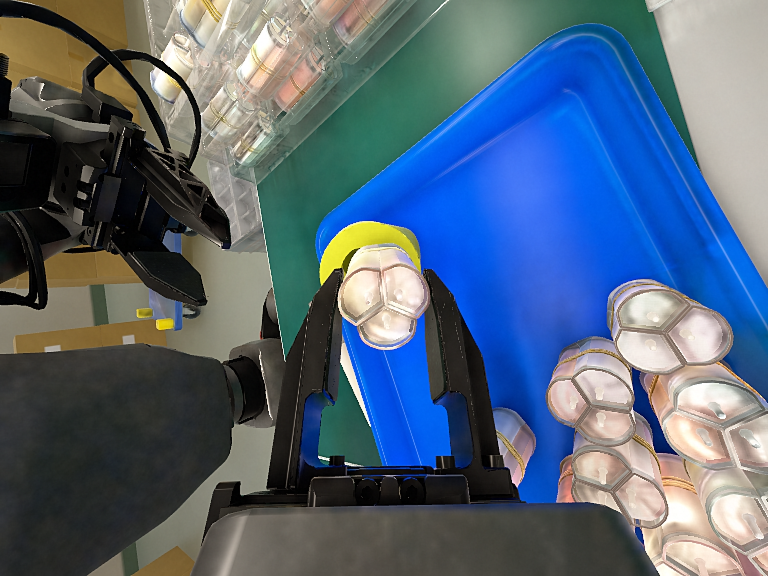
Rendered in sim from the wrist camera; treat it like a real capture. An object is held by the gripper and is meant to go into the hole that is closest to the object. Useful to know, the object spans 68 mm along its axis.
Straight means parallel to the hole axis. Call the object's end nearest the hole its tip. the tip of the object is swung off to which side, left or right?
right
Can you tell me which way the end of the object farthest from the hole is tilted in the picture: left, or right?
Left
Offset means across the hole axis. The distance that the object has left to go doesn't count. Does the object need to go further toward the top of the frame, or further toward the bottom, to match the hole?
Further toward the bottom
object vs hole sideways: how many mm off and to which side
5 mm, right
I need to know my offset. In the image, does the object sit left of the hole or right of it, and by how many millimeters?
Right of it, 5 mm
